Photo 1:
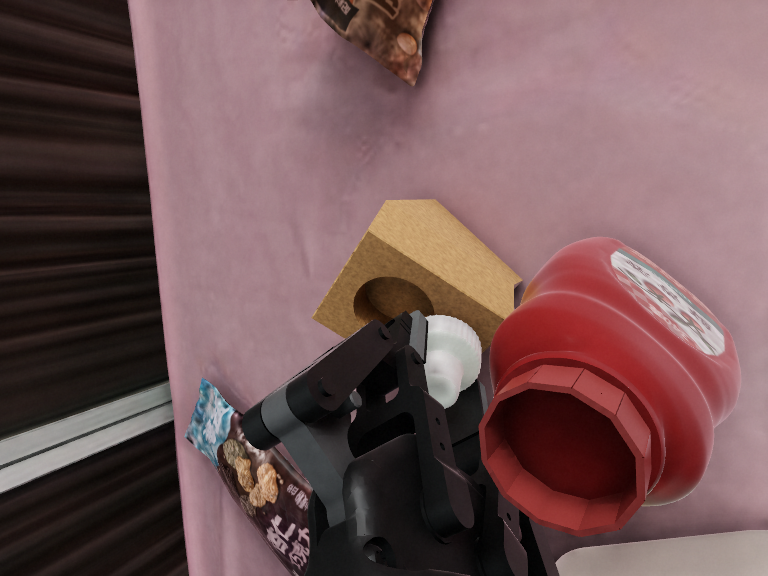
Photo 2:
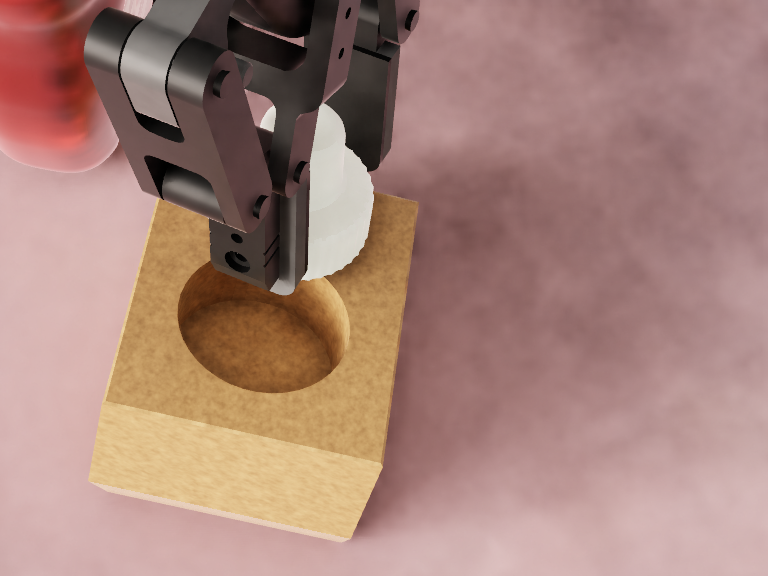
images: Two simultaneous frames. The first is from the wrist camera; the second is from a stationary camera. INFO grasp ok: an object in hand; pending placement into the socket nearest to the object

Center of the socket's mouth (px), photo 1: (393, 312)
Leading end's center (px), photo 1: (440, 347)
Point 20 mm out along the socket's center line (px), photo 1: (383, 337)
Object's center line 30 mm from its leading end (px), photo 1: (436, 388)
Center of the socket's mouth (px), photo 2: (264, 319)
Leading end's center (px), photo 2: (288, 220)
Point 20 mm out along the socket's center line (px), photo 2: (279, 269)
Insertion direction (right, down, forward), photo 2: [-0.23, 0.59, 0.78]
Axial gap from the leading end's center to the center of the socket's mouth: 2 mm
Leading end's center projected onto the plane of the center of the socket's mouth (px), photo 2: (286, 226)
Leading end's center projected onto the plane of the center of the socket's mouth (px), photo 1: (441, 344)
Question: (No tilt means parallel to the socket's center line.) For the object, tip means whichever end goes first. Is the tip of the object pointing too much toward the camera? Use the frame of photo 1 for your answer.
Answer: No
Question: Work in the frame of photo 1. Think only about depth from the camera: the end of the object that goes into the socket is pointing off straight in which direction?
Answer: Away from the camera
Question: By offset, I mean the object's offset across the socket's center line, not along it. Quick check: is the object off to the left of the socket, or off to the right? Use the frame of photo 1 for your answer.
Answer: It's off to the right.
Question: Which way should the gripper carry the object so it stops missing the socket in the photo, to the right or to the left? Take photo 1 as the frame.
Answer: It should carry it to the left.
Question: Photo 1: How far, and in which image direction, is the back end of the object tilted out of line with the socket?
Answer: 3° to the right
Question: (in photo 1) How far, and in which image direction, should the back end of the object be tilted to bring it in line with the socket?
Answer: 3° to the left
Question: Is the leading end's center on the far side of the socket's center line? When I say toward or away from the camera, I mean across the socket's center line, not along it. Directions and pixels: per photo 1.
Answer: Yes
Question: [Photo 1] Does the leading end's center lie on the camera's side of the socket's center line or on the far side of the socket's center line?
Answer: Far side
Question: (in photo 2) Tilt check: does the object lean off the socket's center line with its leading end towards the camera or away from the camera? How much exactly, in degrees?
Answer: Towards, 1°
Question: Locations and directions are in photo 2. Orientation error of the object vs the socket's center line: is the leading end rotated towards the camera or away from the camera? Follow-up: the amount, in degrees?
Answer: Towards, 1°
